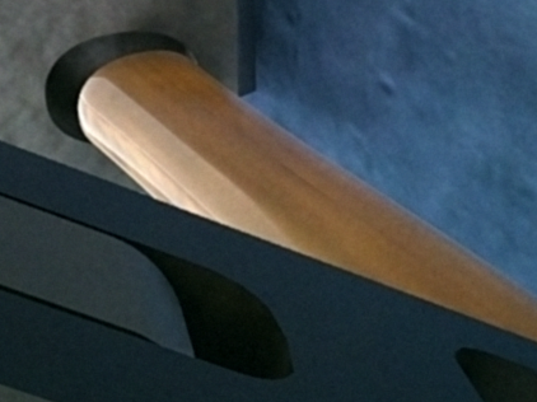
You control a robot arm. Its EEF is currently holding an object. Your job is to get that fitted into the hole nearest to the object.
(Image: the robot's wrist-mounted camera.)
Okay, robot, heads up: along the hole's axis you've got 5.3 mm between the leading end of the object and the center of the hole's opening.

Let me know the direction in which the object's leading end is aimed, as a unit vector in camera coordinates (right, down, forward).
[-0.34, -0.22, 0.91]
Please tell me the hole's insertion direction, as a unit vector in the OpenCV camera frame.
[-0.17, -0.40, 0.90]
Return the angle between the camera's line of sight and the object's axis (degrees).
25
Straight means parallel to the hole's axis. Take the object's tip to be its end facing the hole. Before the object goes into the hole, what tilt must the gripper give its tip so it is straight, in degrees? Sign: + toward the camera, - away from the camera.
+7°
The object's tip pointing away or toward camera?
away
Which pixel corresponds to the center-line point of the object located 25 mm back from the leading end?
(183, 135)
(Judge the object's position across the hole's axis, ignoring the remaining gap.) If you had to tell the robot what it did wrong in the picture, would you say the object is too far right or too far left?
I'd say it's too far right.
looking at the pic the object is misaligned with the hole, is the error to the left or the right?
to the right
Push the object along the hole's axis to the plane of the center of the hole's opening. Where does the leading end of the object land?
(135, 87)
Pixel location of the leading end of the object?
(139, 98)
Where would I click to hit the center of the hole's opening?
(122, 88)
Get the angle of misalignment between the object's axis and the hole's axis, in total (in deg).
15
